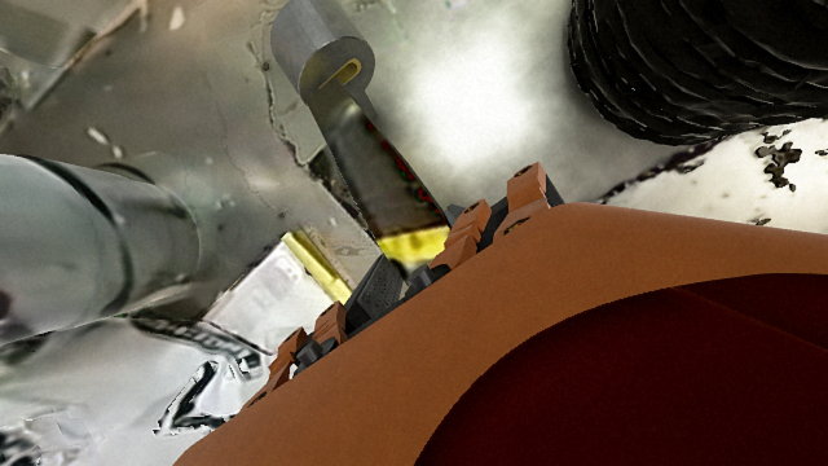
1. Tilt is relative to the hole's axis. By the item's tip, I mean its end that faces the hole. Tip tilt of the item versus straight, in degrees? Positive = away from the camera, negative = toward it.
+6°
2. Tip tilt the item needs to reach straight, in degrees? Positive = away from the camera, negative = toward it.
-6°
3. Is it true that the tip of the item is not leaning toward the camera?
Yes
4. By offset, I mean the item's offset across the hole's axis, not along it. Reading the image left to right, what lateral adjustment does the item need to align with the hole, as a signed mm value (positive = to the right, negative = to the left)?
+14 mm
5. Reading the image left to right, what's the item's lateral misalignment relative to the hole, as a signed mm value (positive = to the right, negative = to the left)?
-14 mm
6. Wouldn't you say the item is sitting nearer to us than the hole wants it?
Yes
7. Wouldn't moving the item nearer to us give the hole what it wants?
No
